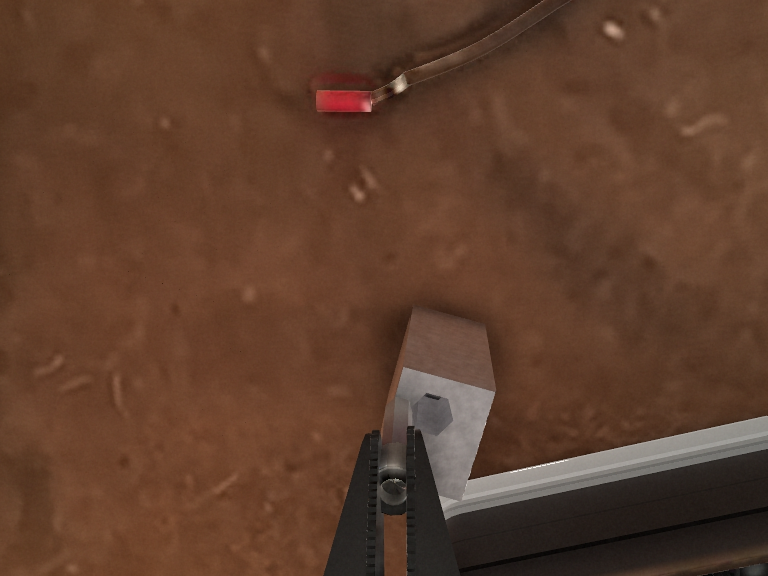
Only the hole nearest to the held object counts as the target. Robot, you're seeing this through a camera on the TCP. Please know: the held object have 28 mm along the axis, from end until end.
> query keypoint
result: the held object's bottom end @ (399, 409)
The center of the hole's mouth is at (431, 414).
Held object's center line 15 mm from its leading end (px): (396, 448)
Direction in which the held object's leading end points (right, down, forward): [0.04, -0.24, 0.97]
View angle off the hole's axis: 21.9°
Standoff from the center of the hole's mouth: 1.7 mm
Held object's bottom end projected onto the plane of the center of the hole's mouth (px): (399, 405)

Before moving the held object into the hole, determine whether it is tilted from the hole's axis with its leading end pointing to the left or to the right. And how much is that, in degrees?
Left, 2.1°

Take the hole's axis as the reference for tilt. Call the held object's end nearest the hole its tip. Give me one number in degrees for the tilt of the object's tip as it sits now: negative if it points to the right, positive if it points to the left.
+2.1°

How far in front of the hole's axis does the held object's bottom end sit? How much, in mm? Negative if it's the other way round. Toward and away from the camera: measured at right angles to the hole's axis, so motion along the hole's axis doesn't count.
+1.0

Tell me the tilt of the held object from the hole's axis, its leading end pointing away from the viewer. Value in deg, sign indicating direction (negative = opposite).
-0.7
